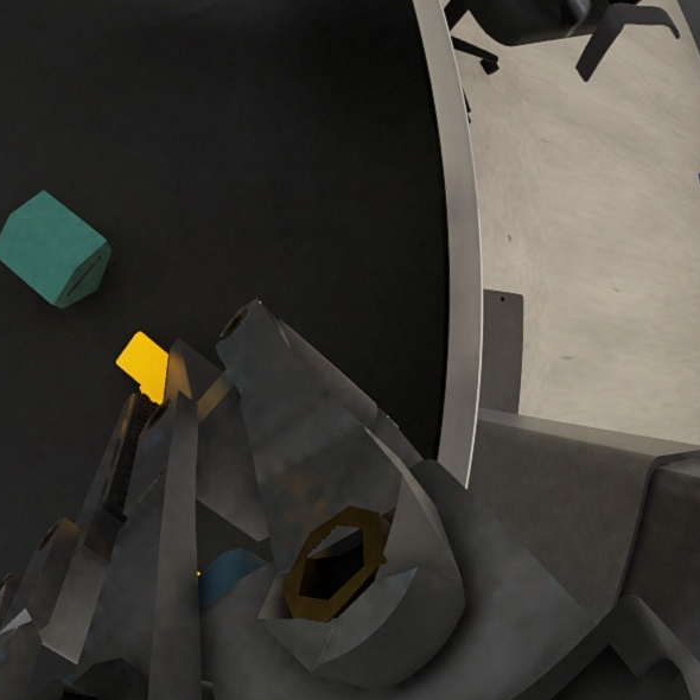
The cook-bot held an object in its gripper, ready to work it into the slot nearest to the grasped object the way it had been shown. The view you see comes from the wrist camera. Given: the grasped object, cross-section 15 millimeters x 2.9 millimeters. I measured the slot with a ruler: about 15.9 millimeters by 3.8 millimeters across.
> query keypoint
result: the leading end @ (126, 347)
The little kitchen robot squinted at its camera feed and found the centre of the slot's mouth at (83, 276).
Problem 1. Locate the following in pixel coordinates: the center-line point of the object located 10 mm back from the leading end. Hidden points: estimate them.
(149, 366)
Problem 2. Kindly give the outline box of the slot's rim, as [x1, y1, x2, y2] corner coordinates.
[68, 258, 99, 295]
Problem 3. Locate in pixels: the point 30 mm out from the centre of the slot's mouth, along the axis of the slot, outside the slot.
(152, 333)
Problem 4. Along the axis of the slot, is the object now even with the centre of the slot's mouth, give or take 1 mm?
No
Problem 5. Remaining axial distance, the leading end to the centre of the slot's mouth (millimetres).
26.3 mm
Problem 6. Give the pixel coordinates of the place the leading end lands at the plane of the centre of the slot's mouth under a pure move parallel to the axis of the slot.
(68, 297)
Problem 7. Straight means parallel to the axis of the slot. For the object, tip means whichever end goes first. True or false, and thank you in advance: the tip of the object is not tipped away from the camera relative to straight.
False
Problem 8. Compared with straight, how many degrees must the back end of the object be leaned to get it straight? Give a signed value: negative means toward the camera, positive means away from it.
+3°
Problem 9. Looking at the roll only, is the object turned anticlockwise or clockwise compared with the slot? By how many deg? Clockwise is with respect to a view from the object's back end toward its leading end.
32 degrees anticlockwise
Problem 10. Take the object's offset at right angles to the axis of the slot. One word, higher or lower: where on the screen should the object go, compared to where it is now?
higher
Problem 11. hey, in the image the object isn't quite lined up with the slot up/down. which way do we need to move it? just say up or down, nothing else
up
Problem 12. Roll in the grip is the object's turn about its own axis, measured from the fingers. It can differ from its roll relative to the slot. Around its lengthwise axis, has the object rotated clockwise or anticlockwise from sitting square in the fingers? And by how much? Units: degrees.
20 degrees anticlockwise
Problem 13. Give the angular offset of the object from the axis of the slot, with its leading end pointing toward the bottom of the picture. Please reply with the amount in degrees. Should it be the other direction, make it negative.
0
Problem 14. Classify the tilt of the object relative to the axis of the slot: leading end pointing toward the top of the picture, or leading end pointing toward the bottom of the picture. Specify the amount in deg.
0 degrees
